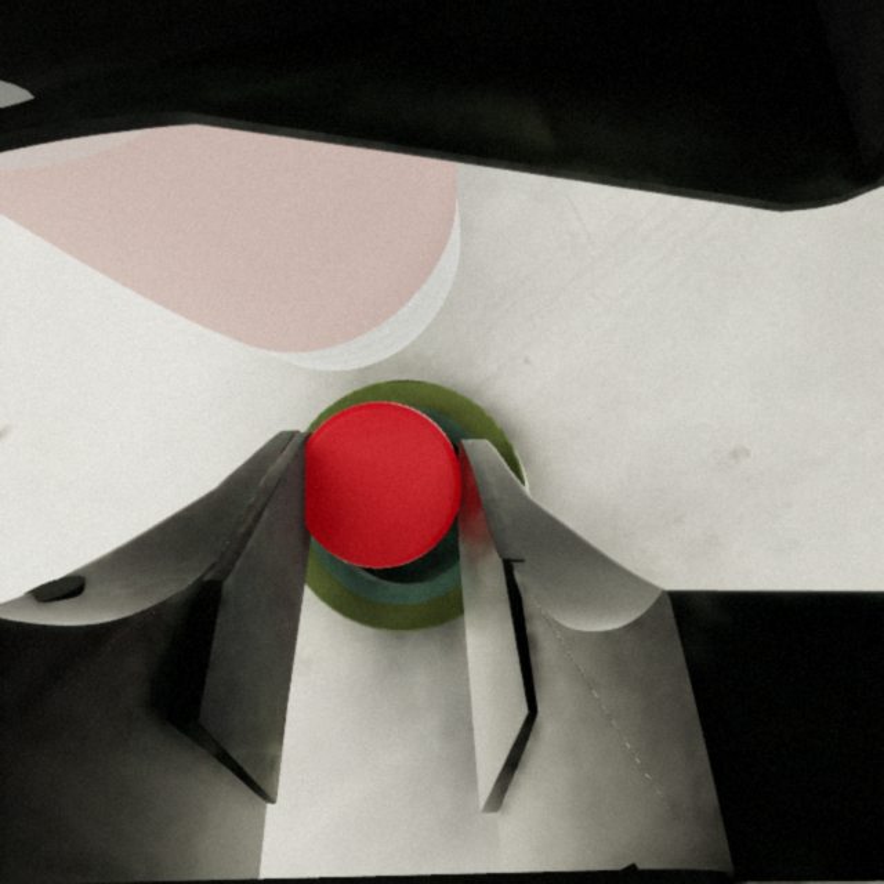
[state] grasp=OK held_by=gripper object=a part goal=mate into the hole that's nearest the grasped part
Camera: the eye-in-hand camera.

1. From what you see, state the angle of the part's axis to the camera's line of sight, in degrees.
5.6

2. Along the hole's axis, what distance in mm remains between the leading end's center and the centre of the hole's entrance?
Unclear from nearly end-on: about 5 to 23 mm. A side view would help.

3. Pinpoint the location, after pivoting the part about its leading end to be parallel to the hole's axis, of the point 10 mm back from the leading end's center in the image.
(368, 477)

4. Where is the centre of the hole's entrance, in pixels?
(399, 503)

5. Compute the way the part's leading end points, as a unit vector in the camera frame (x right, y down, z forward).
[-0.03, -0.04, 1.00]

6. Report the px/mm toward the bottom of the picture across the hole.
4.7

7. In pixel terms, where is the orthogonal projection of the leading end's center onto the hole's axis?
(387, 501)

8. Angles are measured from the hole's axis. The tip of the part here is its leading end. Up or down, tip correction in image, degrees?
Down 8.4°

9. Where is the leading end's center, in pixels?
(381, 480)

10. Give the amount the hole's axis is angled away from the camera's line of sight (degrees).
11.8

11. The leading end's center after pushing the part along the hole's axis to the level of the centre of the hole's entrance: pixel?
(394, 484)

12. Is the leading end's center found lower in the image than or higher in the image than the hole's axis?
Higher

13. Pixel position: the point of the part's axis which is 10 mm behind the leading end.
(378, 485)

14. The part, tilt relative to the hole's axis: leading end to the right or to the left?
Left

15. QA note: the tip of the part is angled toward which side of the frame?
Left
